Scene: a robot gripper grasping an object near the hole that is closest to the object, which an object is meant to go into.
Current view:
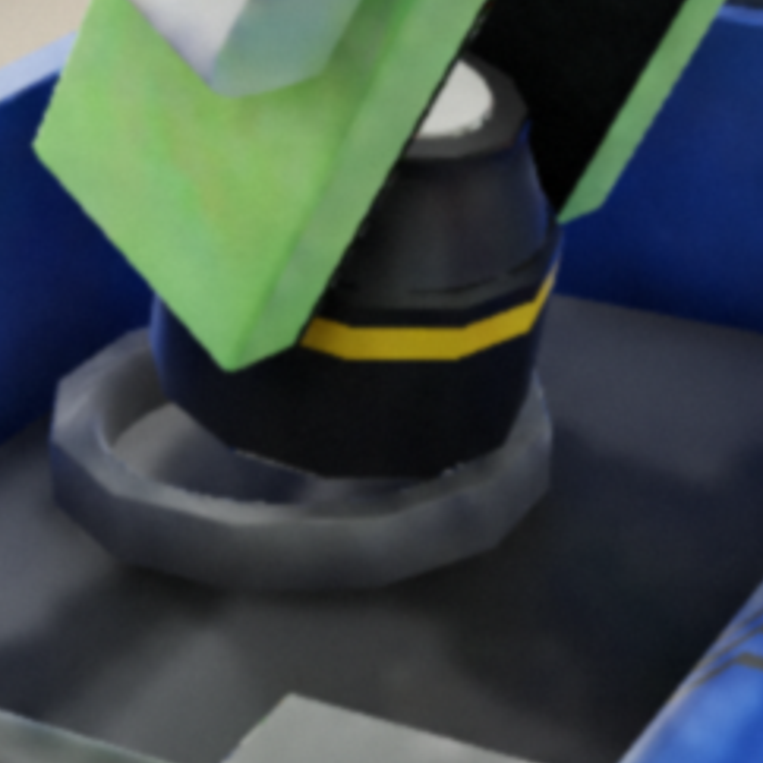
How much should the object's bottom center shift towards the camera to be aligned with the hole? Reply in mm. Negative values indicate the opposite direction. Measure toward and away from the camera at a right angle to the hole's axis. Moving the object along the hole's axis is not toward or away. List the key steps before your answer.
Bottom at (337, 375), hole at (298, 401)
Gap along the axis ≈ 3.7 mm
Pushed straight in, it lands at (337, 418)
Its miss has a component of 18.0 px towards the camera
Scale that way ≈ 5.85 px/mm
Offset = 18.0 / 5.85 = 3.1 mm
Answer: -3.1

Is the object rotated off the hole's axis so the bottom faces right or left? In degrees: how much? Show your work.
Bottom at (337, 375)
10 mm back along its center line: (356, 263)
If it were straight, that would be at (335, 253)
The difference has a component of 20.9 px right
At about 13.55 px/mm, that's 20.9 / 13.55 = 1.5 mm
Its upper end leans asin(1.5 / 10) = 9° that way, so its bottom points left
Answer: left, 9 degrees

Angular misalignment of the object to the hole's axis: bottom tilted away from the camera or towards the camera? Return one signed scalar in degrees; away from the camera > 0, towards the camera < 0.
8
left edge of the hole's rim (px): (94, 404)
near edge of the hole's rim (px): (298, 500)
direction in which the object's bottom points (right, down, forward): [-0.13, 0.84, 0.53]
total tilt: 12 degrees
